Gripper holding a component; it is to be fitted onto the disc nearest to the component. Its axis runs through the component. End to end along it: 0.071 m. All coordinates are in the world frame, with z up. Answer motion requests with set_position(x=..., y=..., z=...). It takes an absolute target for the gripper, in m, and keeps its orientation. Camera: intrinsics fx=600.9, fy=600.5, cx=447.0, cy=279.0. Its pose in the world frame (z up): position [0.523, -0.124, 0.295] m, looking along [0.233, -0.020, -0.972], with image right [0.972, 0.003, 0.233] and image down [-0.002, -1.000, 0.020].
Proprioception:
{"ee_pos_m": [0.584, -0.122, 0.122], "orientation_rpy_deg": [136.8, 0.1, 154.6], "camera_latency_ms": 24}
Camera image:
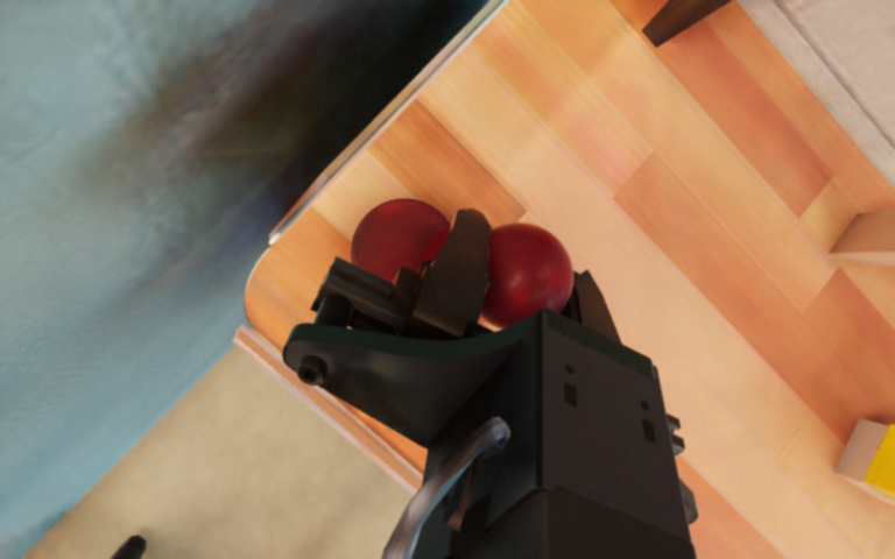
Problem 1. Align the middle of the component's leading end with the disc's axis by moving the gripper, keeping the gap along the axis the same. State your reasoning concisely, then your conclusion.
Now at [0.584, -0.122, 0.122]
Move by [-0.023, 0.008, 0.000]
x: 0.584 - 0.023 = 0.561
y: -0.122 + 0.008 = -0.114
z: 0.122 + 0.000 = 0.122
Answer: set_position(x=0.561, y=-0.114, z=0.122)
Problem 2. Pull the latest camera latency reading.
24 ms
